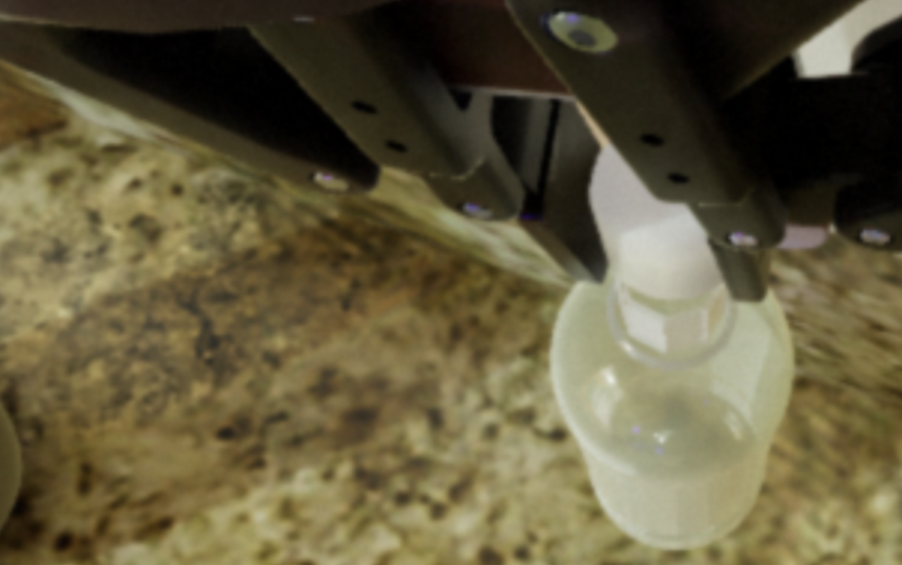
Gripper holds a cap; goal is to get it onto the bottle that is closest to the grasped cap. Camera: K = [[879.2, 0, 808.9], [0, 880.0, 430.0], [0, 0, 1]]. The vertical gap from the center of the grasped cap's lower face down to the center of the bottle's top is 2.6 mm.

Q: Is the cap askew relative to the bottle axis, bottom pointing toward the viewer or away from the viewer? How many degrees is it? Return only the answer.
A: toward, 5°
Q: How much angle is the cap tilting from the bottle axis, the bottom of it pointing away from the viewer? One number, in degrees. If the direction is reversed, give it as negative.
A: -5
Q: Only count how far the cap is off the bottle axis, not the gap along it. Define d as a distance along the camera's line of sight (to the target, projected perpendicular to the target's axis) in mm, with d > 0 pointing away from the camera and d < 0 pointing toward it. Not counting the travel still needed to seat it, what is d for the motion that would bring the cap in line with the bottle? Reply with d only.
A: -6
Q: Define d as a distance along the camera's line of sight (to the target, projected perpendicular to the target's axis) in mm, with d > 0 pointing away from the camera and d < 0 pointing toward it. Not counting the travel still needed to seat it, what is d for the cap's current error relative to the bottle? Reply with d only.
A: 6
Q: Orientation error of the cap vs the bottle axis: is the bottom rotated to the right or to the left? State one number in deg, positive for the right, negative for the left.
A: 6
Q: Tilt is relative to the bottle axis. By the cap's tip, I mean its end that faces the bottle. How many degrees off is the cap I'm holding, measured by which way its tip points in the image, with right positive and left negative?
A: 6°
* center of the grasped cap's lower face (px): [676, 238]
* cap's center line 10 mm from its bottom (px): [670, 207]
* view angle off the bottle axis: 28°
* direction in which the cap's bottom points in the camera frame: [-0.02, 0.38, 0.93]
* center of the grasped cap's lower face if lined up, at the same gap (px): [670, 264]
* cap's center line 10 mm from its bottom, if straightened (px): [675, 211]
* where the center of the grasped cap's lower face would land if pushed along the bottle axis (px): [676, 245]
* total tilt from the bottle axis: 8°
